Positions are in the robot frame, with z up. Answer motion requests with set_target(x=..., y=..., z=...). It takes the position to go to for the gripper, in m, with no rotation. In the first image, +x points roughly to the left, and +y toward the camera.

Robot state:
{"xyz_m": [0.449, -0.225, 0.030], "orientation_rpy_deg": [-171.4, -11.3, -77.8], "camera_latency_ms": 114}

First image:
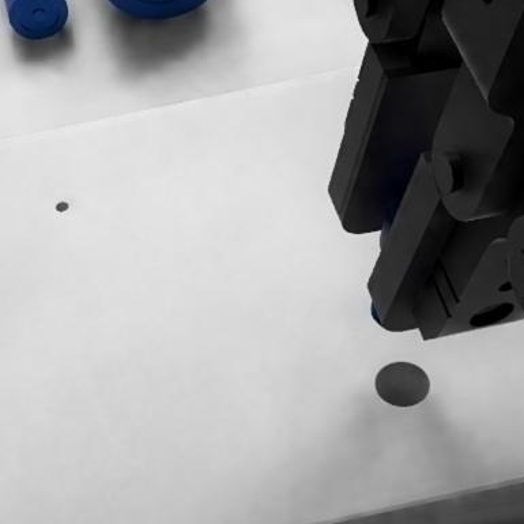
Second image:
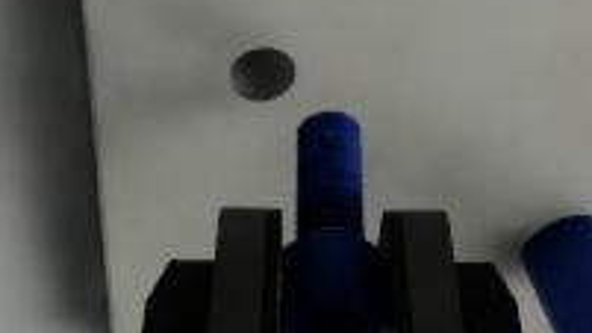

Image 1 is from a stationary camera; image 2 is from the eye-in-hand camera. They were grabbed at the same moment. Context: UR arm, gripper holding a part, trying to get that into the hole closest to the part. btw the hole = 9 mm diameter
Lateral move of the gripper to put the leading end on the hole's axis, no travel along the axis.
set_target(x=0.449, y=-0.218, z=0.030)
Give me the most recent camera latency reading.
114 ms
